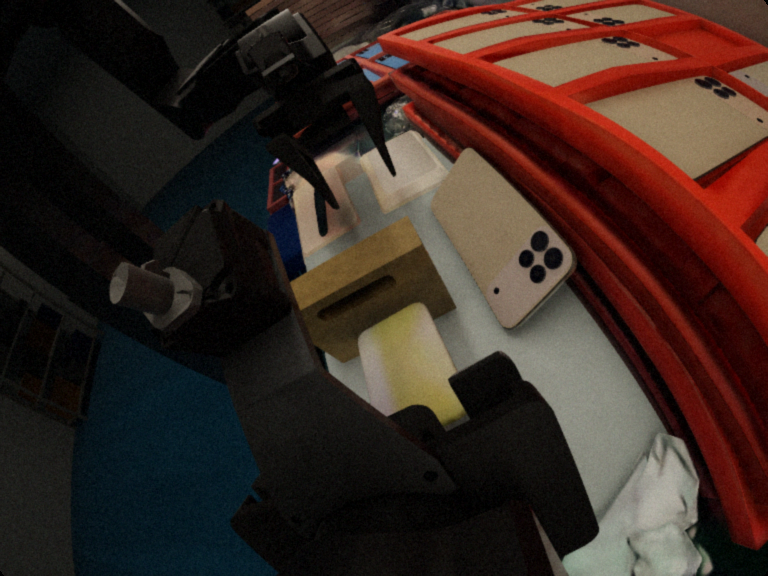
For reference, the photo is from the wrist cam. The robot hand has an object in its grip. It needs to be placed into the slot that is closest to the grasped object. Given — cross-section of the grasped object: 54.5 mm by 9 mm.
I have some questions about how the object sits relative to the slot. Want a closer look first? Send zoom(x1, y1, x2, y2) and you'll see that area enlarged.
zoom(250, 190, 510, 450)
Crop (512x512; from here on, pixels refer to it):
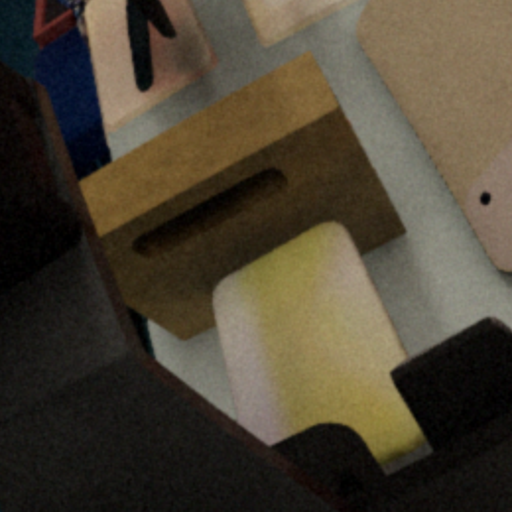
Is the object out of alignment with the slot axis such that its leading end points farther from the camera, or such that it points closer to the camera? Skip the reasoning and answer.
Farther
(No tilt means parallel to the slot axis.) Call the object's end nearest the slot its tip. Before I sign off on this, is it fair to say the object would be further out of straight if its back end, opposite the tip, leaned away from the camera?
No
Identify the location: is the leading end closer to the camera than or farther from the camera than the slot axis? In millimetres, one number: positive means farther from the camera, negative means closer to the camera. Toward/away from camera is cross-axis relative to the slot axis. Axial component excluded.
18
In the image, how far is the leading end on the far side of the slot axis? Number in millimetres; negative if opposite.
18
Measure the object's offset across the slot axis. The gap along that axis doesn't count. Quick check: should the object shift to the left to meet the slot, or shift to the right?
It should shift to the left.
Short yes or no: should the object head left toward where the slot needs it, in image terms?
Yes
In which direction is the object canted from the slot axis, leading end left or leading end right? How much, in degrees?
Right, 1°
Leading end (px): (275, 254)
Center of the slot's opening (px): (208, 215)
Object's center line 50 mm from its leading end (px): (311, 362)
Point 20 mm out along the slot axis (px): (220, 261)
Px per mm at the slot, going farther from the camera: 1.8
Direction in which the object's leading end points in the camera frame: [-0.21, -0.58, 0.79]
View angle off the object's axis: 44°
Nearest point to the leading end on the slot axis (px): (215, 242)
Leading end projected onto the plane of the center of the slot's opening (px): (266, 229)
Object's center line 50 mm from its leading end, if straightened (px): (317, 378)
